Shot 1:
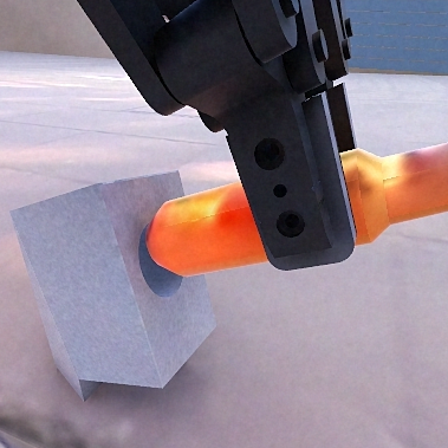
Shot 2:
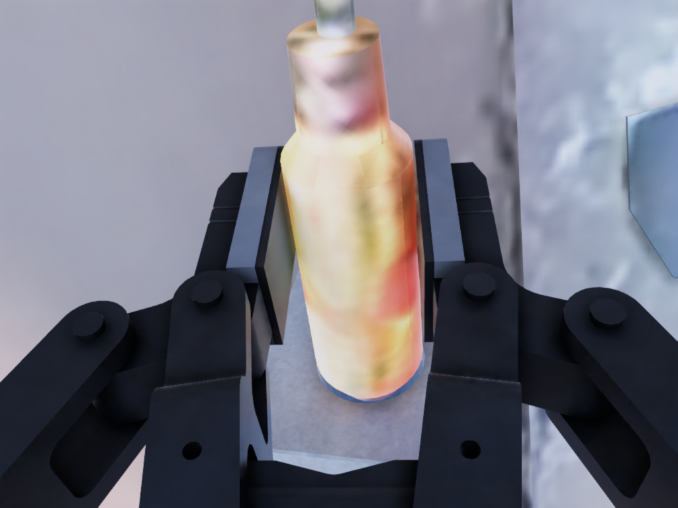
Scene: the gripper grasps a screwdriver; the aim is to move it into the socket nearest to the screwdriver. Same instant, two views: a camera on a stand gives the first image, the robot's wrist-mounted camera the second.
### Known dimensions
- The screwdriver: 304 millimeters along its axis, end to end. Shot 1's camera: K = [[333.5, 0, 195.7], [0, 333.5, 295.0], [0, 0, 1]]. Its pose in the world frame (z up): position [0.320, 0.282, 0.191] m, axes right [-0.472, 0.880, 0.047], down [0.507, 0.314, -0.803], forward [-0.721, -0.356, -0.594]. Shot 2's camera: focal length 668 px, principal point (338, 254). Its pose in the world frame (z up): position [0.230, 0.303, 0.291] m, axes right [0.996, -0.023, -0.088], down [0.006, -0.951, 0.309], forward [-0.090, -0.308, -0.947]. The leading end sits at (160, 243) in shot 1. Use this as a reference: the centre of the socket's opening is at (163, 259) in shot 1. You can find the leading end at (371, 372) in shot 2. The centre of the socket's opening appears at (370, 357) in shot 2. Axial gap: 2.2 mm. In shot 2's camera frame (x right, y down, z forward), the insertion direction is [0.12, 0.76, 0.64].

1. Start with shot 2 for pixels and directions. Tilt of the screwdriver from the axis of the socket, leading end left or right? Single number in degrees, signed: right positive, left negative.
-1
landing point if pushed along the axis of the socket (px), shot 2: (371, 377)
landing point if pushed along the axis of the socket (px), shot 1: (156, 243)
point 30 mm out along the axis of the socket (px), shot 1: (231, 250)

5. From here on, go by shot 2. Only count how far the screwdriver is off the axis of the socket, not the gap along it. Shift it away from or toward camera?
Away

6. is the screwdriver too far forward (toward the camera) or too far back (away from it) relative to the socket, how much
too far forward, 7.1 mm
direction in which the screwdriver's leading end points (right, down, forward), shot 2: [0.10, 0.73, 0.68]
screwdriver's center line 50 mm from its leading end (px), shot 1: (286, 216)
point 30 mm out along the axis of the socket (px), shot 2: (358, 279)
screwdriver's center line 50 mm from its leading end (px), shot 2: (356, 233)

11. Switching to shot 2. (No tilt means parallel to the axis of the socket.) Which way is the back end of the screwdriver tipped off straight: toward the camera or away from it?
The back end is tipped toward the camera.

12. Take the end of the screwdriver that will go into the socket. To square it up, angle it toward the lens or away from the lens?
Toward the lens

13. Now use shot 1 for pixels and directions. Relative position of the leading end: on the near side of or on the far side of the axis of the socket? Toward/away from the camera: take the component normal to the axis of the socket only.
near side

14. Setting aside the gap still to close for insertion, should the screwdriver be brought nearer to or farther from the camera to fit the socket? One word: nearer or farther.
farther
